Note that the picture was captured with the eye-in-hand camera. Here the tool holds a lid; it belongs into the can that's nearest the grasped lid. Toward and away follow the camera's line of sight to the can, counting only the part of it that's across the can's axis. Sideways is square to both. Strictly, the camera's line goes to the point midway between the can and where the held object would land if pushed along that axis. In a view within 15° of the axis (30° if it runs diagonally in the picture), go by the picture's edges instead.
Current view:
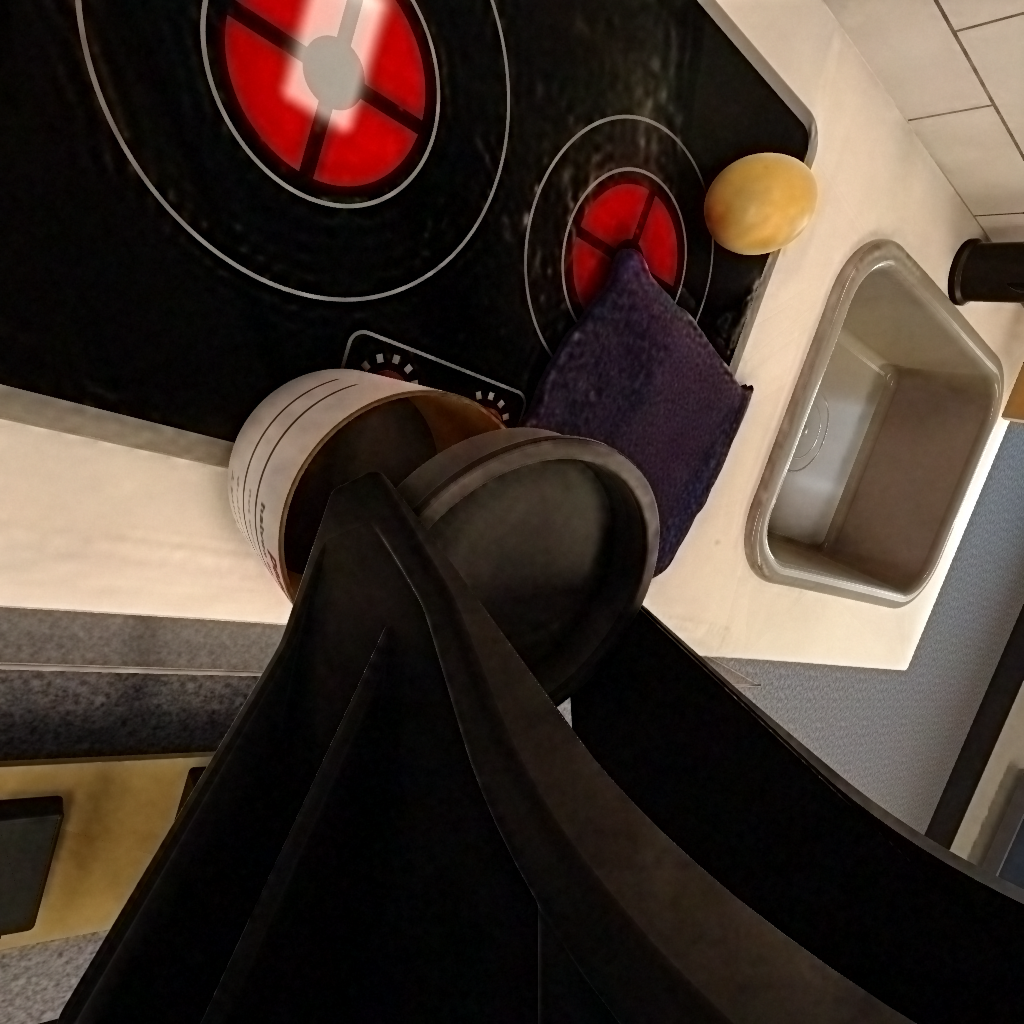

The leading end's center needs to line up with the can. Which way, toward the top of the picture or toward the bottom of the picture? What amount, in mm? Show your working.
Leading end at (490, 572), can at (419, 529)
Gap along the axis ≈ 29.2 mm
Pushed straight in, it lands at (421, 528)
Its miss has a component of 2.4 px toward the top of the picture
Scale that way ≈ 4.35 px/mm
Offset = 2.4 / 4.35 = 0.6 mm
Answer: 0.6 mm down
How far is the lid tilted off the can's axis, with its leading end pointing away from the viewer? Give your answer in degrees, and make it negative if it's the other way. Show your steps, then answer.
Leading end at (490, 572)
10 mm back along its center line: (518, 599)
If it were straight, that would be at (519, 591)
The difference has a component of 3.4 px away from the viewer
At about 3.93 px/mm, that's 3.4 / 3.93 = 0.9 mm
Its tail end leans asin(0.9 / 10) = 5° that way, so its leading end points toward the viewer
Answer: -5
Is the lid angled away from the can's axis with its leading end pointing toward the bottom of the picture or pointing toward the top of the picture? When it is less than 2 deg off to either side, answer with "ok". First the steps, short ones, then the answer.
Leading end at (490, 572)
10 mm back along its center line: (518, 599)
If it were straight, that would be at (519, 591)
The difference has a component of 8.0 px toward the bottom of the picture
At about 5.42 px/mm, that's 8.0 / 5.42 = 1.5 mm
Its tail end leans asin(1.5 / 10) = 9° that way, so its leading end points toward the top of the picture
Answer: Up
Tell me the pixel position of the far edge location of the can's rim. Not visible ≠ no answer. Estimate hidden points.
(504, 584)
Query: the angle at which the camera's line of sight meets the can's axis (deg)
33
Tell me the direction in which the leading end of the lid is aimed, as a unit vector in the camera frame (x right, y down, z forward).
[-0.53, -0.44, 0.72]
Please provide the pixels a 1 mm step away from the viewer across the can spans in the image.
3.6
